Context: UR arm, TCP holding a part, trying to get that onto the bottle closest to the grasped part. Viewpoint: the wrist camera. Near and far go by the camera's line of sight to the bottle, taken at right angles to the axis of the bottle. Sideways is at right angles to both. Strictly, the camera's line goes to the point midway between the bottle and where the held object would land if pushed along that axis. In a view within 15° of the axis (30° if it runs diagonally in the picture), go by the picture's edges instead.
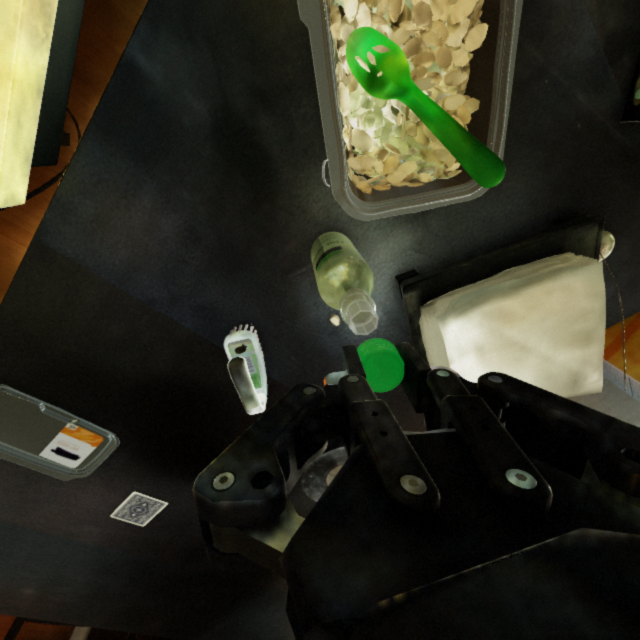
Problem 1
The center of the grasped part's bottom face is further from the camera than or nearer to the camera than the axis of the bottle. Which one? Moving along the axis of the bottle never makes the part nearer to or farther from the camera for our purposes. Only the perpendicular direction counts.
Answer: further
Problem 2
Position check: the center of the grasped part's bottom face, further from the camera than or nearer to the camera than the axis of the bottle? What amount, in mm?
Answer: further, 4.2 mm
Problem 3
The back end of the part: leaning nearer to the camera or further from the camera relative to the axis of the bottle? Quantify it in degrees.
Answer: nearer, 12 degrees
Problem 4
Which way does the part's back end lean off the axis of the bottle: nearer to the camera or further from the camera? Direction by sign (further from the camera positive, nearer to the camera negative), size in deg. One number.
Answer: -12
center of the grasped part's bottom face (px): (375, 357)
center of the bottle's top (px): (363, 322)
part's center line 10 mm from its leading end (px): (378, 365)
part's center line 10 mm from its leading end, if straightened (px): (380, 368)
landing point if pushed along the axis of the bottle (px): (362, 329)
